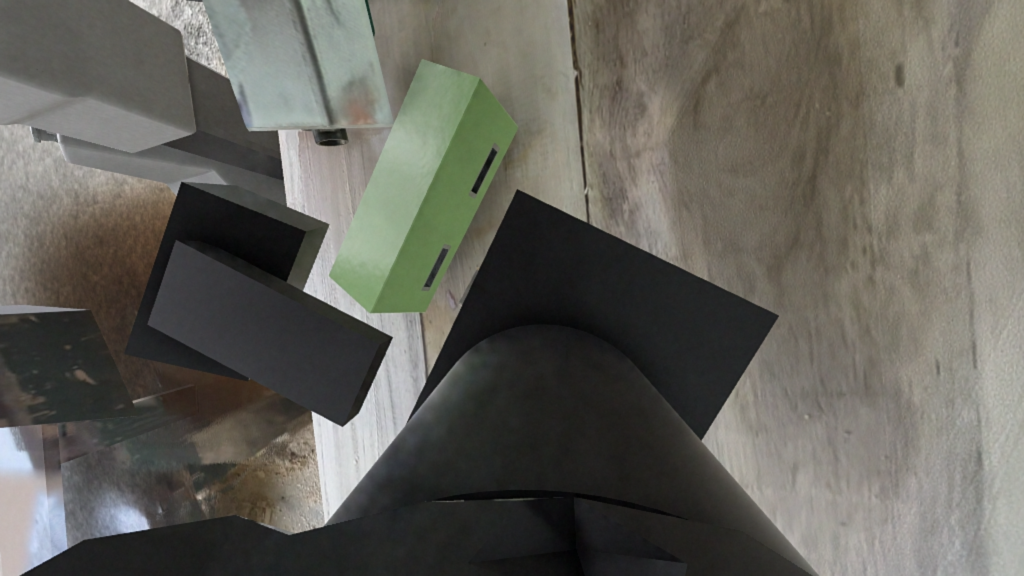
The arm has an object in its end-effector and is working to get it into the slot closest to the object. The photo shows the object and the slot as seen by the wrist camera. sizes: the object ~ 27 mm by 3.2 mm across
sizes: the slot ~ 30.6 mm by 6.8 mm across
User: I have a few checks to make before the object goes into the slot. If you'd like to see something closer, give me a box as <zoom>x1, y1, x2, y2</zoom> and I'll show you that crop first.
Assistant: <zoom>420, 190, 560, 330</zoom>
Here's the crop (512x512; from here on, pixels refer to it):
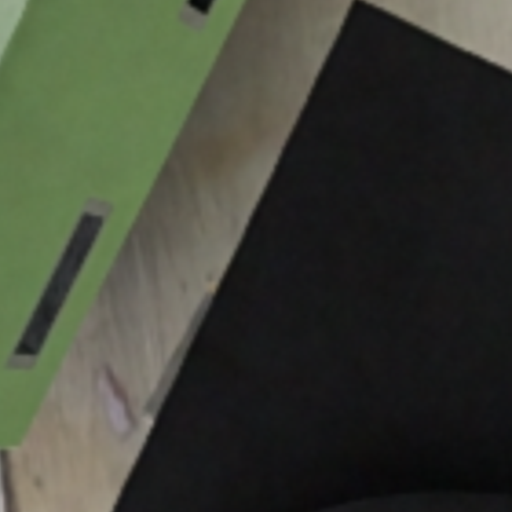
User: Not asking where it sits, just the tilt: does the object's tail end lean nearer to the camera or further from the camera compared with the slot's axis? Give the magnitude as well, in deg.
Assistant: Further, 1°
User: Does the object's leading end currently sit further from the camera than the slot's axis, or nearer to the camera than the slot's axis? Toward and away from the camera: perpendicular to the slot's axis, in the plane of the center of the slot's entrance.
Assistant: Nearer
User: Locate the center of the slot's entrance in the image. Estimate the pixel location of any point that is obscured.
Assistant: (59, 285)
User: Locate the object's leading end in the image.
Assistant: (178, 350)
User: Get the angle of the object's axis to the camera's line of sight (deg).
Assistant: 61°
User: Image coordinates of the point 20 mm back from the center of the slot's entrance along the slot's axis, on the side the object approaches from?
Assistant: (132, 337)
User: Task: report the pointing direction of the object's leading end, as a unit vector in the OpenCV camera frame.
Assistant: [-0.77, -0.51, 0.38]
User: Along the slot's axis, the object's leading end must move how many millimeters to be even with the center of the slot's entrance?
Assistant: 33.1 mm
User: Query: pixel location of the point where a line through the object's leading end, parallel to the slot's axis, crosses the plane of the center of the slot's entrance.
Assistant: (52, 261)
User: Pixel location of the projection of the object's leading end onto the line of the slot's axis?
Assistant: (183, 374)
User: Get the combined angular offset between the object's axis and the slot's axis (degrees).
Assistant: 1°
